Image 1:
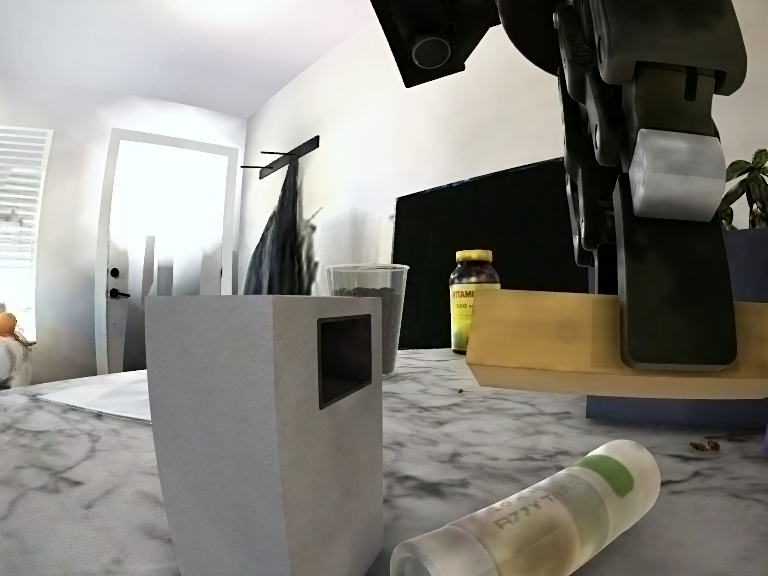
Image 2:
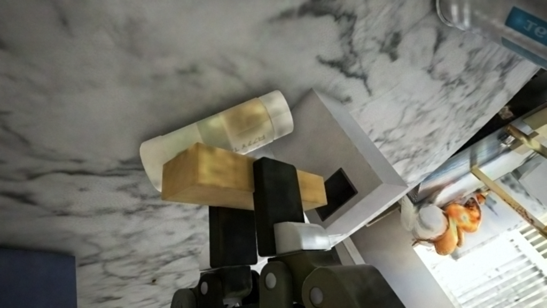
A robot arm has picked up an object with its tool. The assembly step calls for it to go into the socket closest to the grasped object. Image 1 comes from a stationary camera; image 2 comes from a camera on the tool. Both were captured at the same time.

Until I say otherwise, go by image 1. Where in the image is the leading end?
[477, 342]

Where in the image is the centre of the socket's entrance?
[348, 356]

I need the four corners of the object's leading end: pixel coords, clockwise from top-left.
[474, 286], [486, 327], [478, 386], [464, 363]

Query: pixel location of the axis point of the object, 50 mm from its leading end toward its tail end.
[702, 355]

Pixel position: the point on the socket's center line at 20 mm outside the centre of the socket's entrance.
[431, 359]

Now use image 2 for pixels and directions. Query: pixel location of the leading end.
[306, 196]

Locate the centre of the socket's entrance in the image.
[331, 194]

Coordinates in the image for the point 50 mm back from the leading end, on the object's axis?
[231, 182]

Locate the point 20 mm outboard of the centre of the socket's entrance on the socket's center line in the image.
[311, 193]

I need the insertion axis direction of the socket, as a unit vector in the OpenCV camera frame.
[0.70, 0.14, 0.70]

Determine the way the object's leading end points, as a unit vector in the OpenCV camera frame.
[0.70, 0.21, 0.68]

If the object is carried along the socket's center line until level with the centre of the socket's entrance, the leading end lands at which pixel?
[337, 198]

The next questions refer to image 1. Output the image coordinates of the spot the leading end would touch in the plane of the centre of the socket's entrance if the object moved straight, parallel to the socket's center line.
[344, 339]

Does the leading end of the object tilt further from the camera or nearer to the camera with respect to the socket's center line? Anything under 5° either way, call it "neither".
neither

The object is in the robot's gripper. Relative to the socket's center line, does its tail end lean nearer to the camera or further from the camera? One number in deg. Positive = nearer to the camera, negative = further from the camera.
+2

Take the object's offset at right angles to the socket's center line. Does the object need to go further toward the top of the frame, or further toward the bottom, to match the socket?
Further toward the bottom

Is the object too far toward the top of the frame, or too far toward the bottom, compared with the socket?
Too far toward the top

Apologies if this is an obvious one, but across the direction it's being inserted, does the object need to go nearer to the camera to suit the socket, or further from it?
further

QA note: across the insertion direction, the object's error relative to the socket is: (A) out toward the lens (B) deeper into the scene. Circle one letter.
A

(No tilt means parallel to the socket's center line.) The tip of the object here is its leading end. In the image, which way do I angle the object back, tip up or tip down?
Tip down

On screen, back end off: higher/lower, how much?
Lower, 4°

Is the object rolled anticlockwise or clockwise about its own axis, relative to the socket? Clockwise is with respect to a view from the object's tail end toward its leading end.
Clockwise
